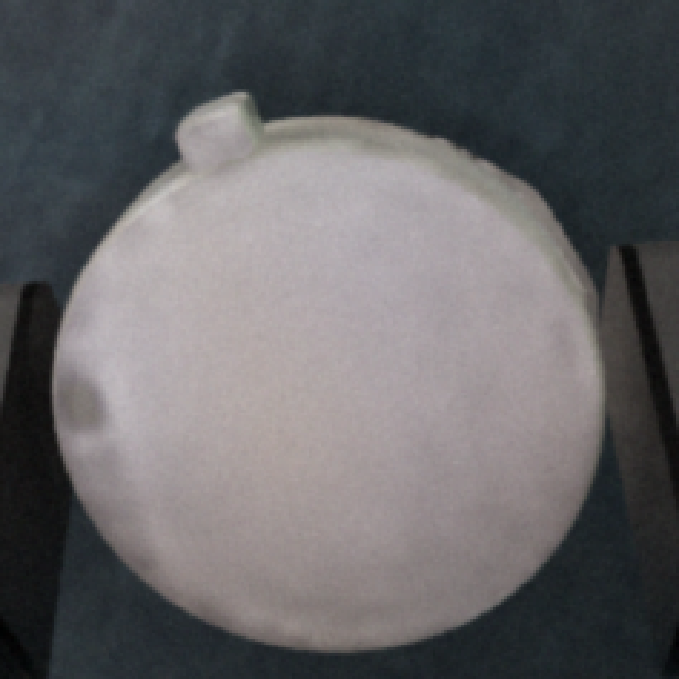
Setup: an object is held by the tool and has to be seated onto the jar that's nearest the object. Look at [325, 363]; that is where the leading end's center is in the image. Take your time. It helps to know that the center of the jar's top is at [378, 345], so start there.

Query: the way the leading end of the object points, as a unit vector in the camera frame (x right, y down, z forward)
[0.15, -0.27, 0.95]

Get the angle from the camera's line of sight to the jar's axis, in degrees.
8.3

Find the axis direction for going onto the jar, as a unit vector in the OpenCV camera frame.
[0.15, -0.06, 0.99]

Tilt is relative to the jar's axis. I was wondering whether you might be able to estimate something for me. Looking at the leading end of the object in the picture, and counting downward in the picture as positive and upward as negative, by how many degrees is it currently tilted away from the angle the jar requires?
-12.3°

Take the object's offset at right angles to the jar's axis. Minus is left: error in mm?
-5.6 mm

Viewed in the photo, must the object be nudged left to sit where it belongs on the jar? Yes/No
No

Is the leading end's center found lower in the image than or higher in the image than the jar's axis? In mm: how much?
0.5 mm higher

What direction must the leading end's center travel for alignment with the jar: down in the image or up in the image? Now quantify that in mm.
0.5 mm down

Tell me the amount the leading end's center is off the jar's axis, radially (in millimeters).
5.7
